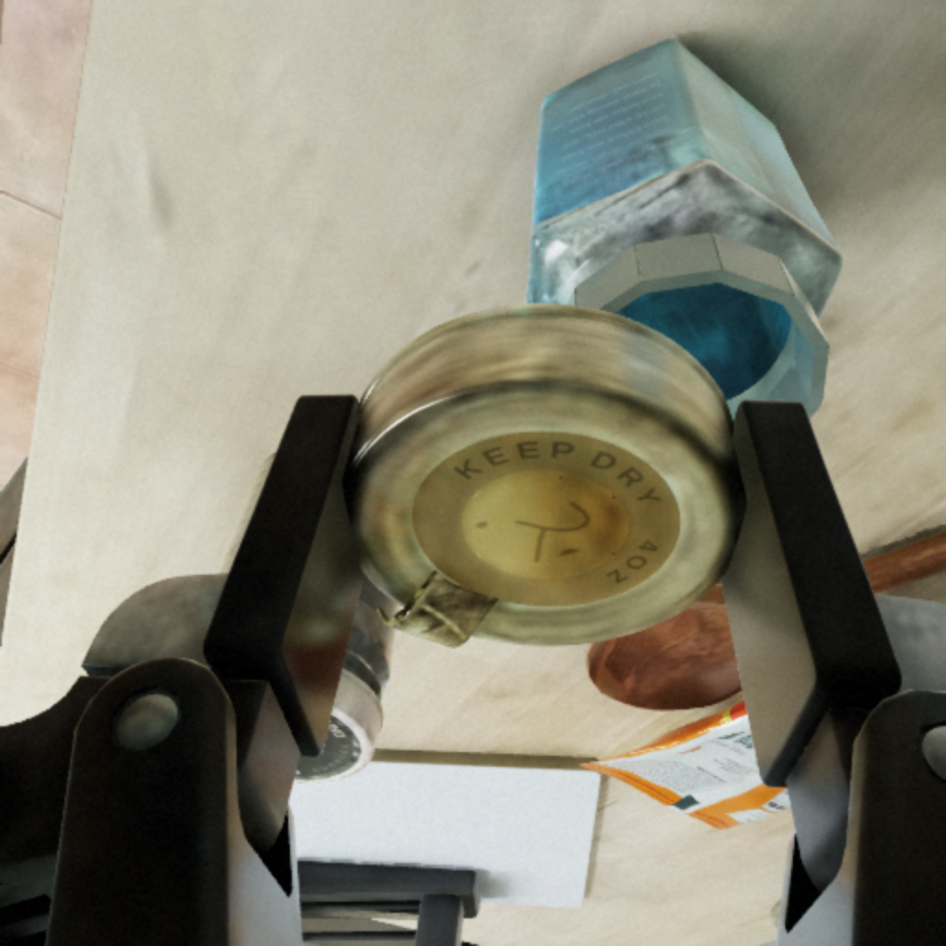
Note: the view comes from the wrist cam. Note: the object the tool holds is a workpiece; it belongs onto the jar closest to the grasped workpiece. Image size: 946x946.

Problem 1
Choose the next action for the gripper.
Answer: Move the workpiece 21.1 mm right and 10.5 mm away from the camera. Then push it straight on.
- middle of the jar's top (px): (685, 392)
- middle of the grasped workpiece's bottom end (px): (539, 462)
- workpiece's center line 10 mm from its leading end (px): (538, 520)
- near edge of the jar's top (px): (683, 271)
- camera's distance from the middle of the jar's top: 12.4 cm
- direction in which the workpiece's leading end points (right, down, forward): [0.07, -0.70, 0.71]
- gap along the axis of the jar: 24.3 mm
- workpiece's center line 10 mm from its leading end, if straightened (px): (538, 519)
